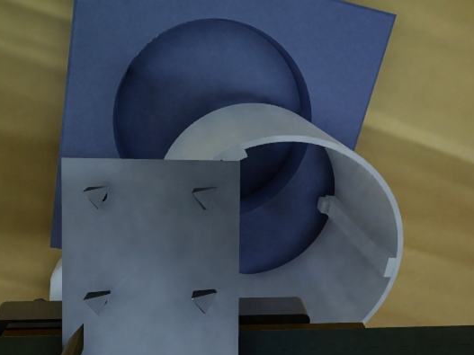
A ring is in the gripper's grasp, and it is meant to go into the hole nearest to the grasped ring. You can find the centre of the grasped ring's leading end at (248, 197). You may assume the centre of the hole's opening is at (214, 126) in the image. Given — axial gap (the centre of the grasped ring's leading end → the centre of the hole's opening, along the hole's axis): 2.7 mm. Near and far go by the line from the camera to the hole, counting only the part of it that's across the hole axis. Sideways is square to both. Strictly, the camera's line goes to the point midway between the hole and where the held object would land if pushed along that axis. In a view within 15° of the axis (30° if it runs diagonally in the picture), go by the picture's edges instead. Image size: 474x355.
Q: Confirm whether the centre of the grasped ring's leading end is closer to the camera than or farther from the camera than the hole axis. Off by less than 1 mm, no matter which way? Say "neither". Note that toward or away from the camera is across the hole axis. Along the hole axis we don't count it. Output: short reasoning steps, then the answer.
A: Leading end at (248, 197), hole at (214, 126)
Gap along the axis ≈ 2.7 mm
Pushed straight in, it lands at (247, 195)
Its miss has a component of 76.2 px farther from the camera
Scale that way ≈ 2.2 px/mm
Offset = 76.2 / 2.2 = 34.6 mm
Answer: Farther
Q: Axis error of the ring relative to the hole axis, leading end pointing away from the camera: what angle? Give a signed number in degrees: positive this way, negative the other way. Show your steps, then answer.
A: If it were straight, the ring would be seen about 21° from end-on
It's seen about 22° from end-on
Its back end leans 22 - 21 = 1° farther from the camera, so its leading end points closer to the camera
Answer: -1
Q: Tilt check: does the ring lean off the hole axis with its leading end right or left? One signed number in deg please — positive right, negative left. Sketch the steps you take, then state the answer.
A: Leading end at (248, 197)
50 mm back along its center line: (272, 245)
If it were straight, that would be at (274, 242)
The difference has a component of 3.1 px left
At about 2.89 px/mm, that's 3.1 / 2.89 = 1.1 mm
Its back end leans asin(1.1 / 50) = 1° that way, so its leading end points right
Answer: 1
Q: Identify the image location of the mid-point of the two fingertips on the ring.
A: (160, 226)
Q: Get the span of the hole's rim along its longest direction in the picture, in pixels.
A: 201
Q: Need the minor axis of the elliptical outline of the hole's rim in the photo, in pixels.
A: 197
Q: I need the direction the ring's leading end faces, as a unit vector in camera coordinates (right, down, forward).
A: [-0.10, -0.37, 0.92]
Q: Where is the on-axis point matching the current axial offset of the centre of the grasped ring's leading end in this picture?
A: (215, 127)
